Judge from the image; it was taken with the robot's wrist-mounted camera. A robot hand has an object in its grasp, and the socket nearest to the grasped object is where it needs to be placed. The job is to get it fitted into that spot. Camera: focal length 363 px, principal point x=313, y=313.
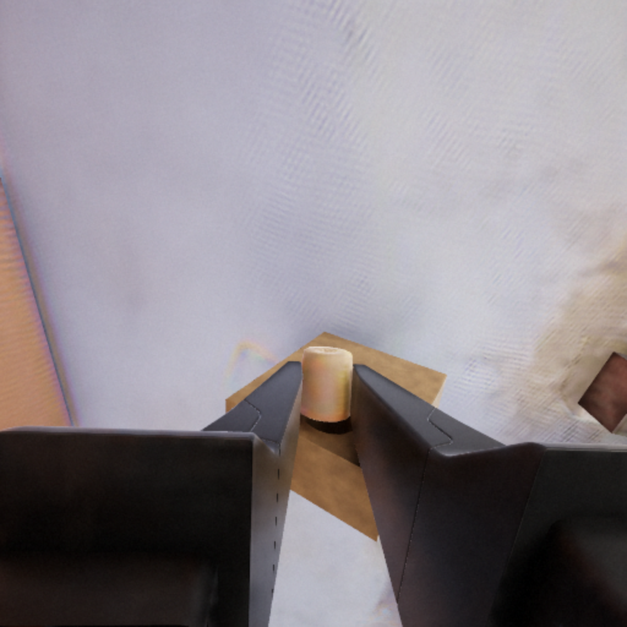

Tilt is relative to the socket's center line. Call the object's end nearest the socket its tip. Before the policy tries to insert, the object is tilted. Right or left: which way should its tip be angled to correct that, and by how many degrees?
Left, 3 degrees
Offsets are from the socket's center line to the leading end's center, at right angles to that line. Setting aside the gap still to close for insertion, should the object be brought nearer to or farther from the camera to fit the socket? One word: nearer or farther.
farther
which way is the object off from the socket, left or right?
left
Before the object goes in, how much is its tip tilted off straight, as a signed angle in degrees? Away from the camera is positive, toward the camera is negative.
-14°
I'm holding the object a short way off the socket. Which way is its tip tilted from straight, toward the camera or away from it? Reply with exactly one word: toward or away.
toward
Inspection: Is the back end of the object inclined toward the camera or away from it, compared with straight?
The back end is inclined 14° away from the camera.
